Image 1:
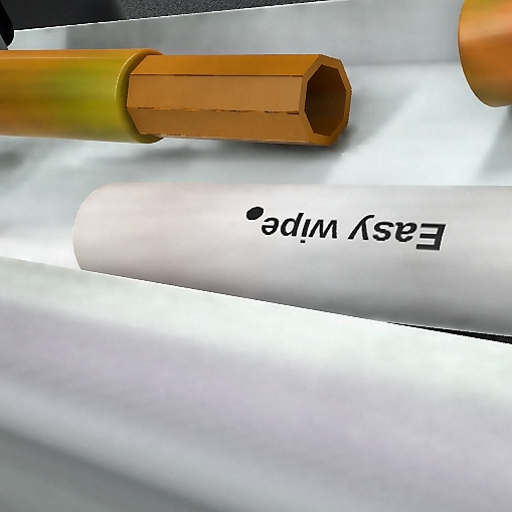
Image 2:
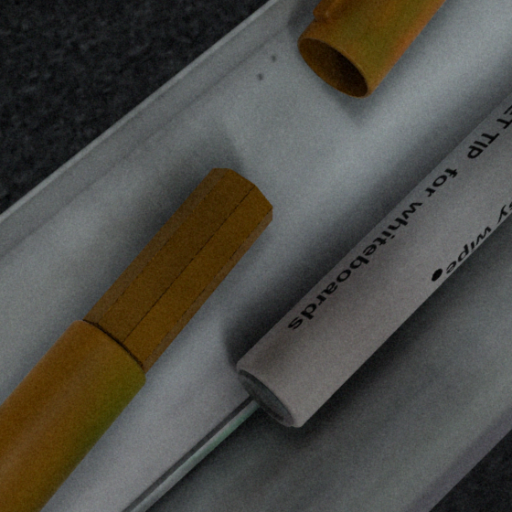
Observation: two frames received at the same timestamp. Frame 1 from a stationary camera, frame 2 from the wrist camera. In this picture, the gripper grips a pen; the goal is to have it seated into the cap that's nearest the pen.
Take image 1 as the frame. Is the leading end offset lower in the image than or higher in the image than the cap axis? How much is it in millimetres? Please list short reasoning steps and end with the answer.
Leading end at (325, 100), cap at (488, 46)
Gap along the axis ≈ 27.1 mm
Pushed straight in, it lands at (484, 73)
Its miss has a component of 25.7 px down in the image
Scale that way ≈ 7.57 px/mm
Offset = 25.7 / 7.57 = 3.4 mm
Final answer: lower, 3.4 mm

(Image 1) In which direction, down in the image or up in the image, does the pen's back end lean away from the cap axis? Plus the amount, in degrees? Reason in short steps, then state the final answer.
Leading end at (325, 100)
50 mm back along its center line: (95, 95)
If it were straight, that would be at (101, 139)
The difference has a component of 44.3 px up in the image
At about 5.8 px/mm, that's 44.3 / 5.8 = 7.6 mm
Its back end leans asin(7.6 / 50) = 9° that way, so its leading end points down in the image
Final answer: up, 9 degrees

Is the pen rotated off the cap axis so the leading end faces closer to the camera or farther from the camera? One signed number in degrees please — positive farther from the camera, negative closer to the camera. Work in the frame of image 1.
0
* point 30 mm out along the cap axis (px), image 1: (314, 79)
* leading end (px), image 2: (242, 194)
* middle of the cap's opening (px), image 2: (333, 67)
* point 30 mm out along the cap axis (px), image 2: (225, 196)
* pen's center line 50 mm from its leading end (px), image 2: (56, 414)
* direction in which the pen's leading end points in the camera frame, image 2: [0.63, -0.72, 0.29]
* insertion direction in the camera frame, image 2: [0.64, -0.75, 0.14]
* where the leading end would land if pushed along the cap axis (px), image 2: (337, 80)
